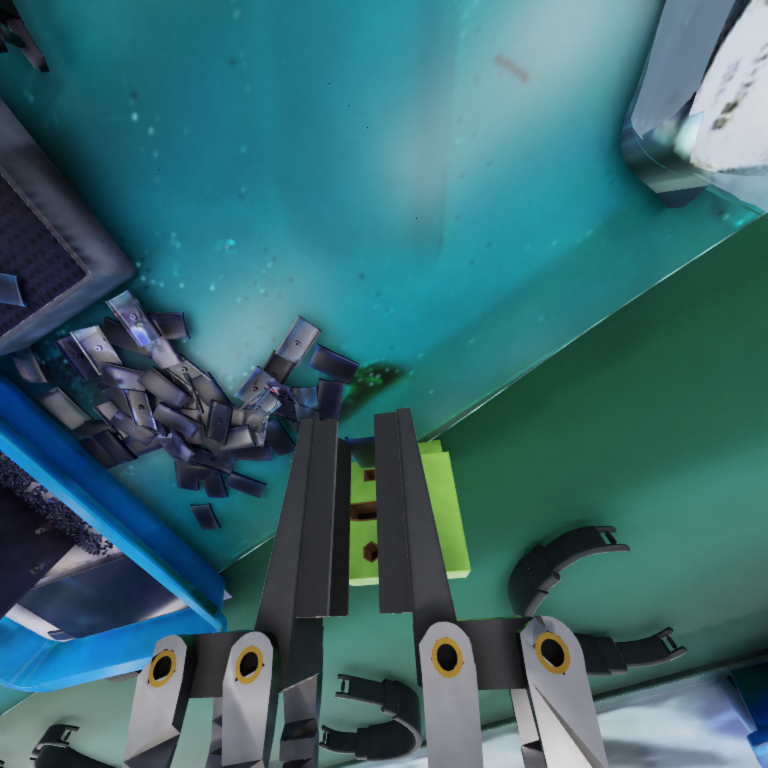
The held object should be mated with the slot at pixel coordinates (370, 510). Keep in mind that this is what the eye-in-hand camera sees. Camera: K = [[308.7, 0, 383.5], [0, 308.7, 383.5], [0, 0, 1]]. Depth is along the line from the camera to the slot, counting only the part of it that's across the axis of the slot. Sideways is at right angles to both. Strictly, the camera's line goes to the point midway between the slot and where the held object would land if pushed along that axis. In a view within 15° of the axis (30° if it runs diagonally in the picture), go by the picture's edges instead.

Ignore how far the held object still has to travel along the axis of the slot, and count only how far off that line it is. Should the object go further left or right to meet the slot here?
left
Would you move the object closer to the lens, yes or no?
Yes
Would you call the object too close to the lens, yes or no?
No
